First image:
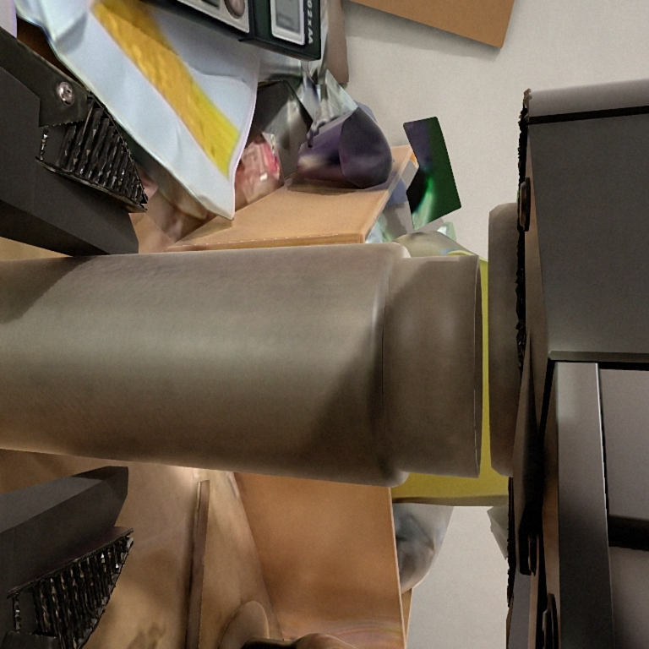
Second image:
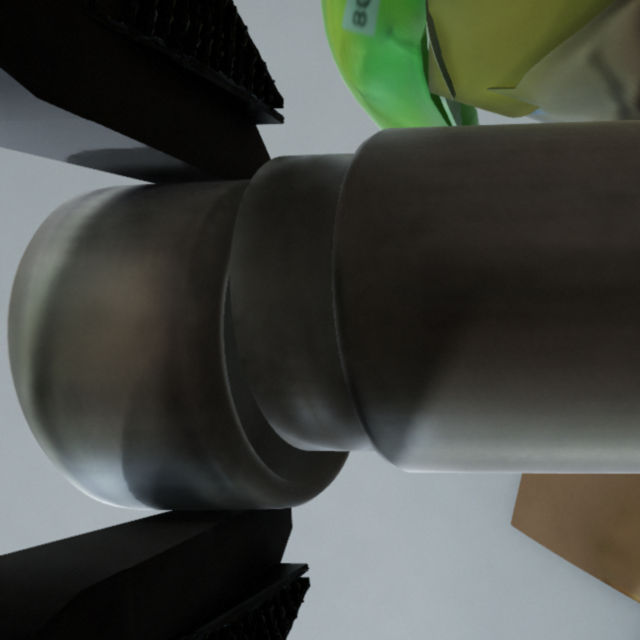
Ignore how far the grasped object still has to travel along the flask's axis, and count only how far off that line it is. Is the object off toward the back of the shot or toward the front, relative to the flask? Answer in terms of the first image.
Toward the front
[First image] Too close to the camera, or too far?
Too close.
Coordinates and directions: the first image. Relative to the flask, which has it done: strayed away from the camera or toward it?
toward
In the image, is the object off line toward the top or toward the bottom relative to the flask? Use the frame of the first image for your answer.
Toward the top
